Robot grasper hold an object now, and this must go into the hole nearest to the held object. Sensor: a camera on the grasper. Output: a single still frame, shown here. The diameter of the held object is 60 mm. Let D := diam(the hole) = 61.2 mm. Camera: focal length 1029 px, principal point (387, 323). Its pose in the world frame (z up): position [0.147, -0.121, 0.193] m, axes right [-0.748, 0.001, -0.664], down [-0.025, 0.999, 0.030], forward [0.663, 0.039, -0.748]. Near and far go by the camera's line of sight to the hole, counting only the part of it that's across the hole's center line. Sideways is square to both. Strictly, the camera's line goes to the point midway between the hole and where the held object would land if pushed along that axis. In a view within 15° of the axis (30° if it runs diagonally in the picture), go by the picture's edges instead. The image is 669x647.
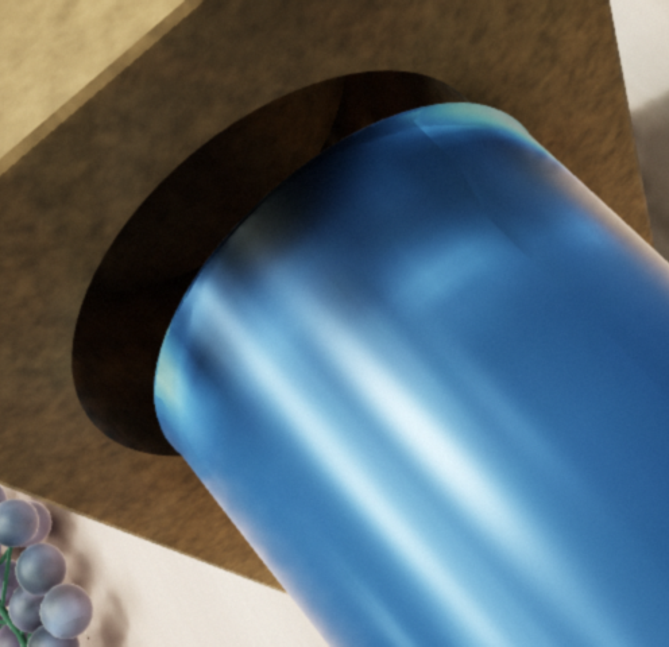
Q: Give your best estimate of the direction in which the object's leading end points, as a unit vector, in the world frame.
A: [0.77, -0.63, 0.03]
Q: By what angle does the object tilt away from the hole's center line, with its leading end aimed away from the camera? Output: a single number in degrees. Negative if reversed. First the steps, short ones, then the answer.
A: If it were straight, the object would be seen about 59° from end-on
It's seen about 60° from end-on
Its back end leans 60 - 59 = 1° further from the camera, so its leading end points nearer to the camera
=> -1
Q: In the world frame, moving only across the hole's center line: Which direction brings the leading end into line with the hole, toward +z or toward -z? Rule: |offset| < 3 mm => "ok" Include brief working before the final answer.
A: Move to the right ≈ -4.2 mm, along [-0.53, -0.65, -0.54]
Move further from the camera ≈ -5.5 mm, along [0.34, 0.41, -0.84]
z: -4.2 × -0.54 + -5.5 × -0.84 = 6.9 mm
=> +z
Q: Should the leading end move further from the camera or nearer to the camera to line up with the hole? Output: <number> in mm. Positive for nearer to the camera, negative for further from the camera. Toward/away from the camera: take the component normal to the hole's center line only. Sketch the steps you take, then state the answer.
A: Leading end at (359, 298), hole at (302, 284)
Gap along the axis ≈ 3.8 mm
Pushed straight in, it lands at (342, 280)
Its miss has a component of 23.5 px further from the camera
Scale that way ≈ 4.27 px/mm
Offset = 23.5 / 4.27 = 5.5 mm
=> 5.5
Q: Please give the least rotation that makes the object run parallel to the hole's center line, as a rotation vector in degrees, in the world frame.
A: [1, 1, 0]
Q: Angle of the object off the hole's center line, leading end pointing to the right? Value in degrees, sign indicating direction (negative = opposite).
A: -1
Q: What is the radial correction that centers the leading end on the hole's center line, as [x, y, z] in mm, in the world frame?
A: [0.4, 0.5, 6.9]
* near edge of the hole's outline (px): (187, 157)
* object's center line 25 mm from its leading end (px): (483, 434)
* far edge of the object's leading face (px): (420, 373)
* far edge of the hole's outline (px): (378, 367)
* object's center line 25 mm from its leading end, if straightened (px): (480, 434)
